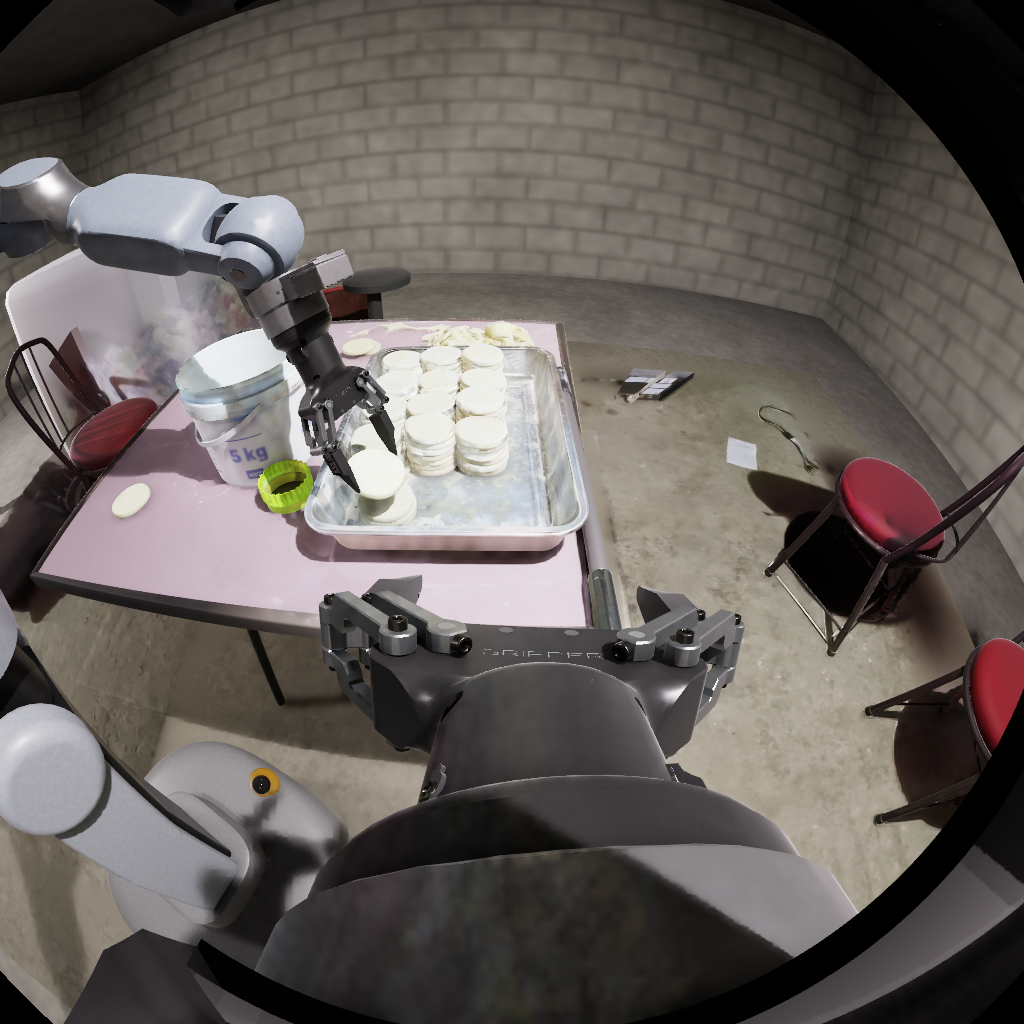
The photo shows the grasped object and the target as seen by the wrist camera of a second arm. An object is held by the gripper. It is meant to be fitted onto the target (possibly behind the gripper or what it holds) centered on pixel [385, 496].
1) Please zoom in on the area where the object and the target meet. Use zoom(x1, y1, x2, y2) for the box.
zoom(330, 420, 450, 540)
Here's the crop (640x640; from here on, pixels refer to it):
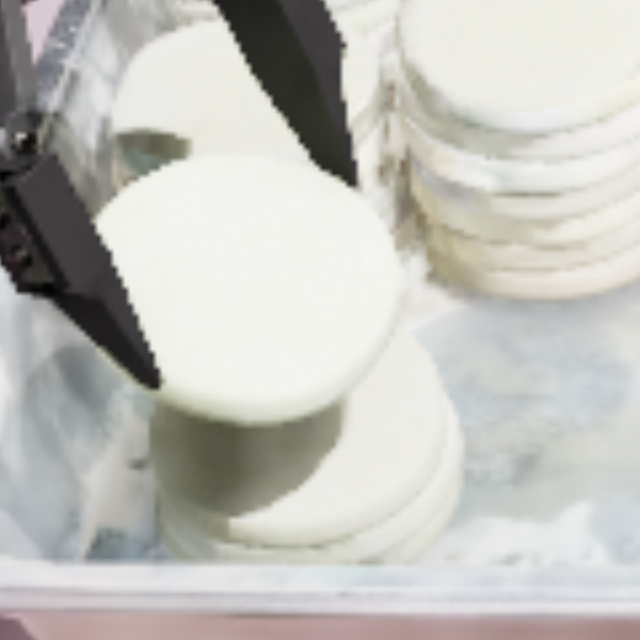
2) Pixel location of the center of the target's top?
(295, 407)
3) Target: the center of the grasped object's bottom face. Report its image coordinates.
(241, 296)
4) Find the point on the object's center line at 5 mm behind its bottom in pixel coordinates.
(241, 281)
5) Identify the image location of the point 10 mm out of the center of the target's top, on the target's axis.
(289, 375)
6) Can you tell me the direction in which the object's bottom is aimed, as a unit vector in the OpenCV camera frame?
[-0.23, 0.62, 0.75]
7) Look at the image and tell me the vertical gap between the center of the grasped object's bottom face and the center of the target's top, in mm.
41
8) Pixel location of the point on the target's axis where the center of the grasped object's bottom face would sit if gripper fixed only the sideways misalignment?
(270, 272)
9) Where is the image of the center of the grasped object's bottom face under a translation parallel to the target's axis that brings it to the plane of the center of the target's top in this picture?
(268, 431)
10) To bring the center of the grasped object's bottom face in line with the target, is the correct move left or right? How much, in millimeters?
8 mm right
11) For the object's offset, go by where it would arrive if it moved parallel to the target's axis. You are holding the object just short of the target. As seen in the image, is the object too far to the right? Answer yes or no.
No
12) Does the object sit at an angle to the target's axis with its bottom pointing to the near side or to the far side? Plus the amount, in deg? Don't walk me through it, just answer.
10° to the far side
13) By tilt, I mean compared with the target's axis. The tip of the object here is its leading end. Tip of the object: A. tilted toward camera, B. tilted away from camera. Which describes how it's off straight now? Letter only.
B
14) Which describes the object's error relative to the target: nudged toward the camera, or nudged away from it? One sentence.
It's nudged toward the camera.
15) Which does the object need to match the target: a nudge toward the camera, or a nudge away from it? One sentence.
It needs a nudge away from the camera.
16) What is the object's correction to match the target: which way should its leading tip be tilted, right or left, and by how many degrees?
Right, 9 degrees
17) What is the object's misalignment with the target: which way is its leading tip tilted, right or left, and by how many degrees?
Left, 9 degrees
